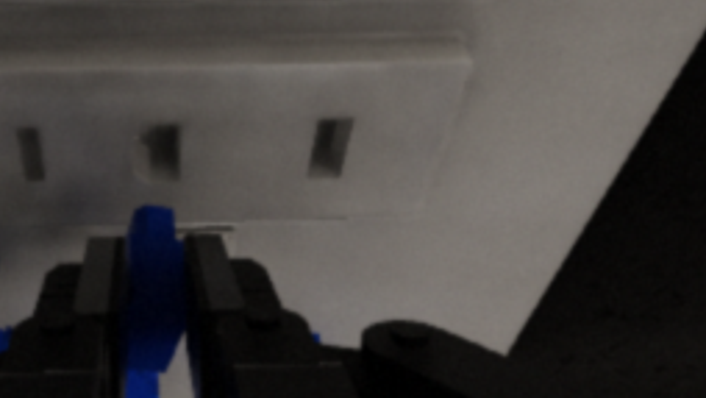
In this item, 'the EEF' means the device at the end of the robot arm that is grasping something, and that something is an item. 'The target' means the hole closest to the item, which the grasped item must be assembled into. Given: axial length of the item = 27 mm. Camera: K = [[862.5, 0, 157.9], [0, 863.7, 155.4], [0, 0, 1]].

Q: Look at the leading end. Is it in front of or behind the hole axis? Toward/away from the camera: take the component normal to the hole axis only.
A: behind

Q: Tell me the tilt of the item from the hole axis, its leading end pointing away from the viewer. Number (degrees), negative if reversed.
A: 5
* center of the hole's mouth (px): x=157, y=155
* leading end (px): x=145, y=232
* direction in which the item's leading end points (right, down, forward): [-0.04, -0.68, 0.74]
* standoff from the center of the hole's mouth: 15 mm
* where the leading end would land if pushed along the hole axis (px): x=143, y=178
